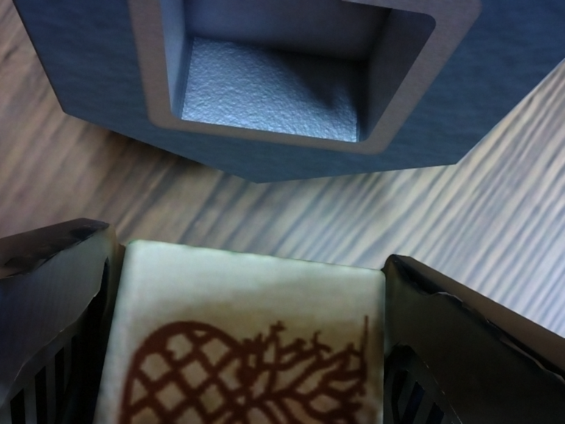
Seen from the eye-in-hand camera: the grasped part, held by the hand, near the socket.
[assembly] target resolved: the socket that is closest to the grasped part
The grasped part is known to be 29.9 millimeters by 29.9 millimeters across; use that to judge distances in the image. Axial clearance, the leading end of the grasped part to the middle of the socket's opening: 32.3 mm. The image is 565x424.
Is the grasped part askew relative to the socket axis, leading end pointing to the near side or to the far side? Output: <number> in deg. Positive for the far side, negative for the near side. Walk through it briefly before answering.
Leading end at (247, 282)
10 mm back along its center line: (239, 357)
If it were straight, that would be at (240, 357)
The difference has a component of 0.0 px to the near side
At about 0.77 px/mm, that's 0.0 / 0.77 = 0.0 mm
Its rear end leans asin(0.0 / 10) = 0° that way
So: 0

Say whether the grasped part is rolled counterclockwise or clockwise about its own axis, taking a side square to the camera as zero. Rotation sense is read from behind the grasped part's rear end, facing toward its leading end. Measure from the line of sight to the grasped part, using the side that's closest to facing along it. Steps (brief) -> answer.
Across its leading end, its midline runs from (136, 268) to (353, 295)
Square to the camera, that would run from (137, 271) to (355, 293)
So it's rolled about 5° clockwise
So: clockwise

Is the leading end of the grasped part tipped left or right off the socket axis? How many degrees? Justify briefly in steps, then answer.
Leading end at (247, 282)
10 mm back along its center line: (239, 357)
If it were straight, that would be at (240, 357)
The difference has a component of 0.8 px left
At about 7.69 px/mm, that's 0.8 / 7.69 = 0.1 mm
Its rear end leans asin(0.1 / 10) = 1° that way, so its leading end points right
So: 1° right

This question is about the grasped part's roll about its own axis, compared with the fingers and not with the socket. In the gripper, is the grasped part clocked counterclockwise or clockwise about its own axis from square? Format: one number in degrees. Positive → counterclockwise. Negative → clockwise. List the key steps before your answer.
Across its leading end, its midline runs from (136, 268) to (353, 295)
Square in the fingers, that would run from (136, 269) to (354, 294)
So it's rolled about 1° clockwise
So: -1

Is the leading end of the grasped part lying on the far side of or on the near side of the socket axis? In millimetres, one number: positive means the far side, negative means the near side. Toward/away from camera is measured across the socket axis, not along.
1.7

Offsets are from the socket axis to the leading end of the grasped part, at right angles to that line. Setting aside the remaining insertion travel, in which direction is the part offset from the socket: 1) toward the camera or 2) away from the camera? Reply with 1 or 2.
2
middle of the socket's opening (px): (283, 76)
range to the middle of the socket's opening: 8.8 cm
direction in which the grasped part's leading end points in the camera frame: [0.08, -0.93, 0.35]
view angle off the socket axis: 56°
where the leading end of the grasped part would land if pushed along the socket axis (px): (267, 80)
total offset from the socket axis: 3.0 mm
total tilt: 1°
